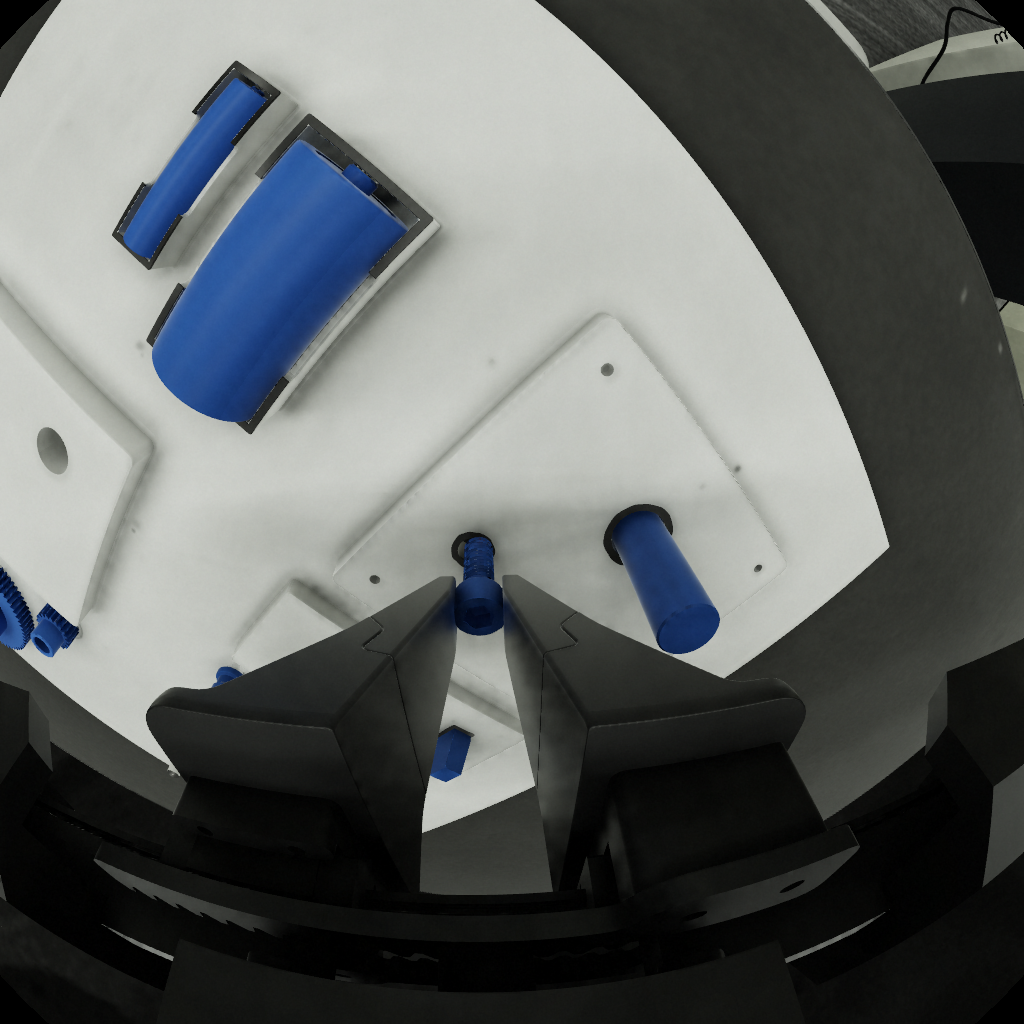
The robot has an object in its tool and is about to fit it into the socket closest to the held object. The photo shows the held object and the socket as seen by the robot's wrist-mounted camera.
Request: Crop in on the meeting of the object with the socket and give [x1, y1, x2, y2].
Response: [410, 490, 550, 630]
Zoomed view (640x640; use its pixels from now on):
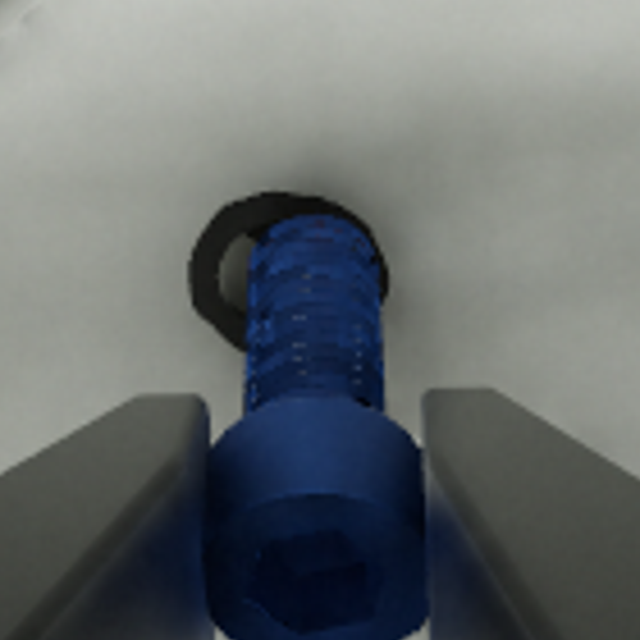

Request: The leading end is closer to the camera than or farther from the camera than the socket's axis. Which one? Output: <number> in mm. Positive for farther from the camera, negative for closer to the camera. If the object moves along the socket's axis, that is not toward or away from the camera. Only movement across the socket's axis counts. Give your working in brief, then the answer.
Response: Leading end at (313, 268), socket at (288, 277)
Gap along the axis ≈ 2.0 mm
Pushed straight in, it lands at (313, 250)
Its miss has a component of 27.0 px closer to the camera
Scale that way ≈ 13.13 px/mm
Offset = 27.0 / 13.13 = 2.1 mm
Final answer: -2.1

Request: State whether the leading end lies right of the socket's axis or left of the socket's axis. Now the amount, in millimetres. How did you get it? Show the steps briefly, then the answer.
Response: Leading end at (313, 268), socket at (288, 277)
Gap along the axis ≈ 2.0 mm
Pushed straight in, it lands at (313, 250)
Its miss has a component of 25.1 px right
Scale that way ≈ 15.87 px/mm
Offset = 25.1 / 15.87 = 1.6 mm
Final answer: right, 1.6 mm
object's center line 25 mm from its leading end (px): (316, 543)
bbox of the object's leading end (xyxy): [248, 214, 378, 320]
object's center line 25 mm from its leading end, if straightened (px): (318, 535)
